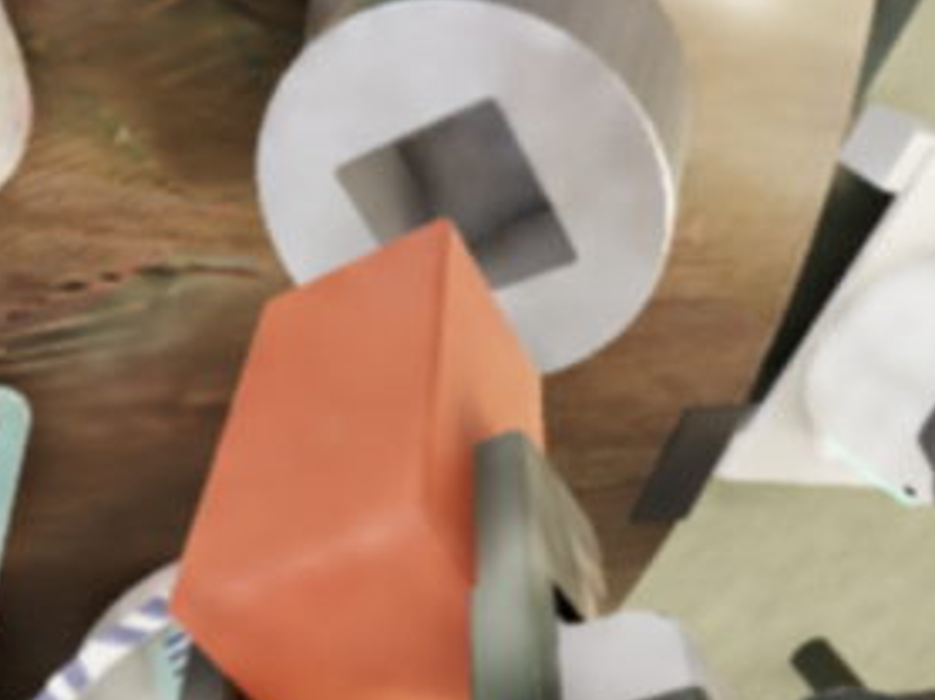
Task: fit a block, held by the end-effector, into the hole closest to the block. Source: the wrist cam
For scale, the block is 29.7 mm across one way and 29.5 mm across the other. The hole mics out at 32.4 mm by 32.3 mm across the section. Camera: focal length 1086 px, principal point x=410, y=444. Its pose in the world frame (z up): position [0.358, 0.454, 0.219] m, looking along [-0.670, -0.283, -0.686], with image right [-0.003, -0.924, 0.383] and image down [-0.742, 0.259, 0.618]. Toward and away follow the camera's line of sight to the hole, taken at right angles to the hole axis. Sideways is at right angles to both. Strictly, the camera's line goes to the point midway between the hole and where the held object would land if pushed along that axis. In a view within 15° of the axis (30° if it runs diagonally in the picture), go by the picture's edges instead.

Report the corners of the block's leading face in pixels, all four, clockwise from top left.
x=262, y=299, x=448, y=212, x=542, y=378, x=368, y=448
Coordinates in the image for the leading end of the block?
x=405, y=339
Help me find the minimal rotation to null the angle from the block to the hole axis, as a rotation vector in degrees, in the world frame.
[-11, -3, 2]
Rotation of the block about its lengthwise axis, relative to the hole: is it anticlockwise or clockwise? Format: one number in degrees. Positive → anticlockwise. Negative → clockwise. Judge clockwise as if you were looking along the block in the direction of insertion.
-1
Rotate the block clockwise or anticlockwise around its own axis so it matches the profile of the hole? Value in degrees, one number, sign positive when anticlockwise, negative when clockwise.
1
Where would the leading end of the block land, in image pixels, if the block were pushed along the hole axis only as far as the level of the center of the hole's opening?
x=467, y=204
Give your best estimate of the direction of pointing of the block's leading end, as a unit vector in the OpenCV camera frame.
[0.07, -0.62, 0.78]
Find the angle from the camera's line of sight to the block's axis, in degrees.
33 degrees
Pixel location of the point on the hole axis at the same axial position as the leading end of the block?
x=392, y=350
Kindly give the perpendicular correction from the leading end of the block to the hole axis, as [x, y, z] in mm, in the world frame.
[-2.3, 1.5, -1.2]
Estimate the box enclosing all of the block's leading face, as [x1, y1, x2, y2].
[262, 212, 542, 448]
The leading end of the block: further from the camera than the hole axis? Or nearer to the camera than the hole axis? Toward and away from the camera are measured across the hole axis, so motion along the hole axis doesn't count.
Nearer
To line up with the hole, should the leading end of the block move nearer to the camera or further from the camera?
Further
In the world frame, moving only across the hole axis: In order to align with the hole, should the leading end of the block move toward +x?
No
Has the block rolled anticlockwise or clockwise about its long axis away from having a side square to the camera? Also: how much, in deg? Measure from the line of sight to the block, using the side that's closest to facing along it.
Anticlockwise, 35 degrees
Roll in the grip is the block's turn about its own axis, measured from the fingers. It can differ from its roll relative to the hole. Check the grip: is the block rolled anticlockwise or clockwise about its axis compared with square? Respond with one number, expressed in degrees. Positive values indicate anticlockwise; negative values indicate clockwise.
0
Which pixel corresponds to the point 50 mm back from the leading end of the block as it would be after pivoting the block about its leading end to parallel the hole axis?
x=285, y=602
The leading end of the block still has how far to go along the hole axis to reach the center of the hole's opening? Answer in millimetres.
40 mm
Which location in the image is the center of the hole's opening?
x=455, y=214
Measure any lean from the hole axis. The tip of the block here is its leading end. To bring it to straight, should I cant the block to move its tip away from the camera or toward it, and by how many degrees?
Tip toward the camera, 8°
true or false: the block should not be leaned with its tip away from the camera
true
